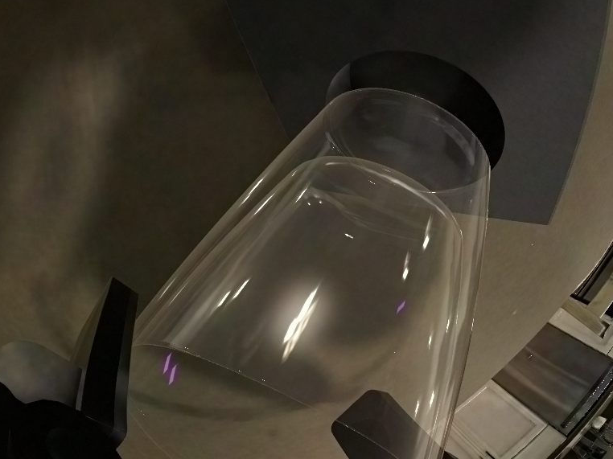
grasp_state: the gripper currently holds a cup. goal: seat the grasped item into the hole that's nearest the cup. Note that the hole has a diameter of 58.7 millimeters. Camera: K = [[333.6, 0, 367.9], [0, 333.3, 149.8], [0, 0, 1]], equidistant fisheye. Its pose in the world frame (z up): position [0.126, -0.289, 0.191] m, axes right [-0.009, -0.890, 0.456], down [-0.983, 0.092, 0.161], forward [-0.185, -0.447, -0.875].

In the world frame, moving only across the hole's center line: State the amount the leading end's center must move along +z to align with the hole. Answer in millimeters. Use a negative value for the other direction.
-2.1
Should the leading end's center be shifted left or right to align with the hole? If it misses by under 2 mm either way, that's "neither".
neither
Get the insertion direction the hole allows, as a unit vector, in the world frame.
[0.58, -0.64, -0.50]
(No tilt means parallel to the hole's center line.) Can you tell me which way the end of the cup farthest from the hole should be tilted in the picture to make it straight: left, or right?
Right
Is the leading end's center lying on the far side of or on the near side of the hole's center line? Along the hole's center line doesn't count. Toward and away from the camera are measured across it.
near side
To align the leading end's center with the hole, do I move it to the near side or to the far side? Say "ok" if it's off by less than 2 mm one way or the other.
far side
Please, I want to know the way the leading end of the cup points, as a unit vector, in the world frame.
[0.66, -0.65, -0.38]
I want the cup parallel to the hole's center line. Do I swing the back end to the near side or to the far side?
near side
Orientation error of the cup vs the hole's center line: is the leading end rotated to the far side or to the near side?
near side
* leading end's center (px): (404, 152)
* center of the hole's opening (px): (410, 132)
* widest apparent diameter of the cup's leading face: 176 px
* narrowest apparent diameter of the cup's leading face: 98 px
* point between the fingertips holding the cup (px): (245, 359)
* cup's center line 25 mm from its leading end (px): (369, 228)
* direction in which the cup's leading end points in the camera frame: [0.40, -0.77, 0.50]
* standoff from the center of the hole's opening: 11.2 mm
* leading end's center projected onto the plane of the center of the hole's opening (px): (413, 125)
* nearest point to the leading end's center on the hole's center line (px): (401, 158)
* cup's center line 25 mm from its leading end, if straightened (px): (375, 225)
